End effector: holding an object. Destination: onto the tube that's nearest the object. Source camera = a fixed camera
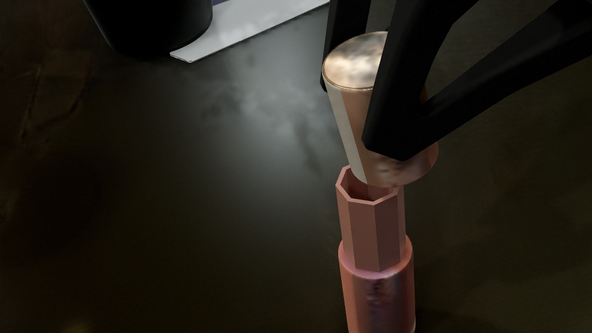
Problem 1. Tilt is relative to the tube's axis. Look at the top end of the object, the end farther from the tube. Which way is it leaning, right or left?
Left
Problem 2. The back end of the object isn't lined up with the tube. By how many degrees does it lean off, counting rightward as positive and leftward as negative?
-8°
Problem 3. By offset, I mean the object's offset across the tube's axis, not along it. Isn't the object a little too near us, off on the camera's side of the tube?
Yes
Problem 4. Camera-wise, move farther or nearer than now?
Farther
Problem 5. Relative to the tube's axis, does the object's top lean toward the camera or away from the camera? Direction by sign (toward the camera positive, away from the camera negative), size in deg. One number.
-1
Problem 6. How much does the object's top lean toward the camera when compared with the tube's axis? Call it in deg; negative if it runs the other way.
-1
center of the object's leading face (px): (394, 157)
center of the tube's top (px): (368, 180)
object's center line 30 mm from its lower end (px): (373, 75)
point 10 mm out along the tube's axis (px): (366, 156)
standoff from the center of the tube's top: 12.9 mm
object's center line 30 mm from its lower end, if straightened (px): (389, 75)
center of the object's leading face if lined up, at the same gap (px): (366, 149)
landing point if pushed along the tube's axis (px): (395, 188)
